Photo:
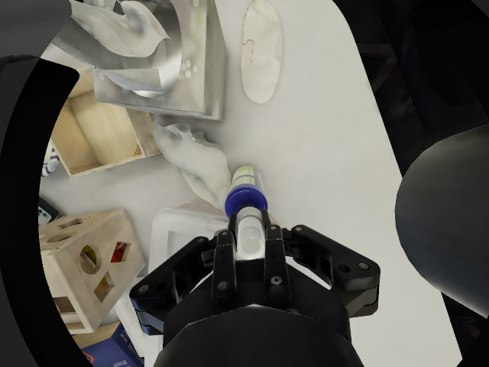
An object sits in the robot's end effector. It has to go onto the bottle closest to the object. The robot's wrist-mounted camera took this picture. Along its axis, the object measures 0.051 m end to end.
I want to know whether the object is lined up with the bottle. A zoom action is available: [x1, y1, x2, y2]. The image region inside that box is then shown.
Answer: [210, 180, 310, 280]
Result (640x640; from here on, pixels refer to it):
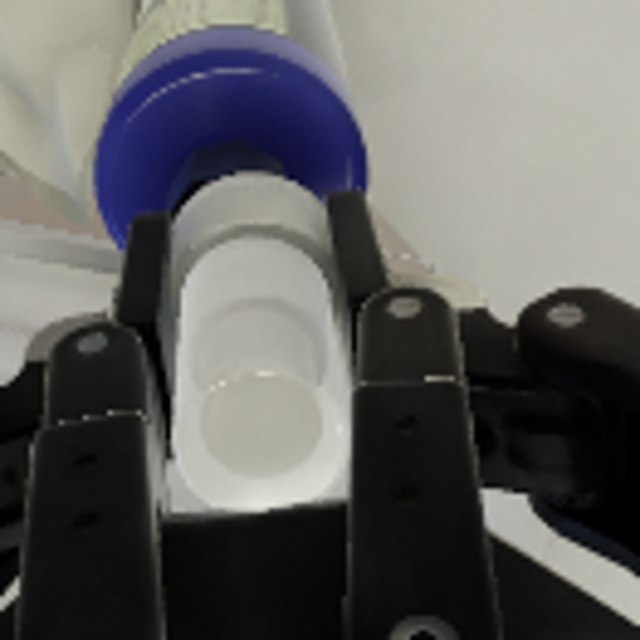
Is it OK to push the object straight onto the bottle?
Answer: No. Shift the object 4 mm left and 2 mm toward the camera. Then push it straight on.
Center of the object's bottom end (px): (252, 250)
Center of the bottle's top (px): (229, 232)
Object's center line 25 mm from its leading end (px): (256, 332)
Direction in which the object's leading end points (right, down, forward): [0.01, -0.28, 0.96]
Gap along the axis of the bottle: 3 mm
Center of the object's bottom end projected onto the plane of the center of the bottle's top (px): (252, 242)
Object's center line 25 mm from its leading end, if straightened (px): (254, 333)
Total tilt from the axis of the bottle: 1°
